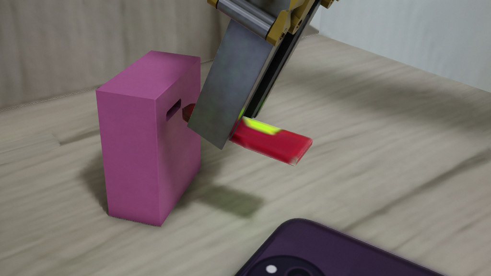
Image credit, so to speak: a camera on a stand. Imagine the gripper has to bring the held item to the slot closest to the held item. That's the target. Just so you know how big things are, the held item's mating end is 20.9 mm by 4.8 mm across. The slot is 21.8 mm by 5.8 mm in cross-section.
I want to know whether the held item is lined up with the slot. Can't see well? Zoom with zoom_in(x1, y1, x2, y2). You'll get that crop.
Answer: zoom_in(150, 20, 360, 230)
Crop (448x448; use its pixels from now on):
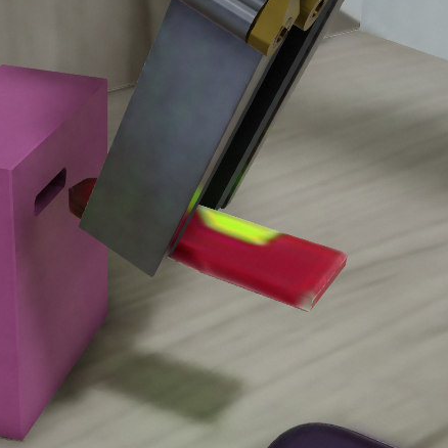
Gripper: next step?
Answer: Tilt the held item's tail end 9° up in the image and 6° farther from the camera, pivoting on its leading end. Twist it 2° clockwise, as seen from its tail end. Shift the held item 1.4 mm down in the image and 0.8 mm farther from the camera. Then push it straight in.
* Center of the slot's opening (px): (50, 191)
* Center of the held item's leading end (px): (73, 189)
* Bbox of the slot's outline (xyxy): [34, 167, 66, 216]
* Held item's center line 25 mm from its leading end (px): (159, 220)
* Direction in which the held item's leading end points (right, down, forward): [-0.89, -0.32, 0.31]
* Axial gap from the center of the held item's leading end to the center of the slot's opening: 6.4 mm
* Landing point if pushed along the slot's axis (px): (50, 185)
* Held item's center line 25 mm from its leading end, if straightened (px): (166, 204)
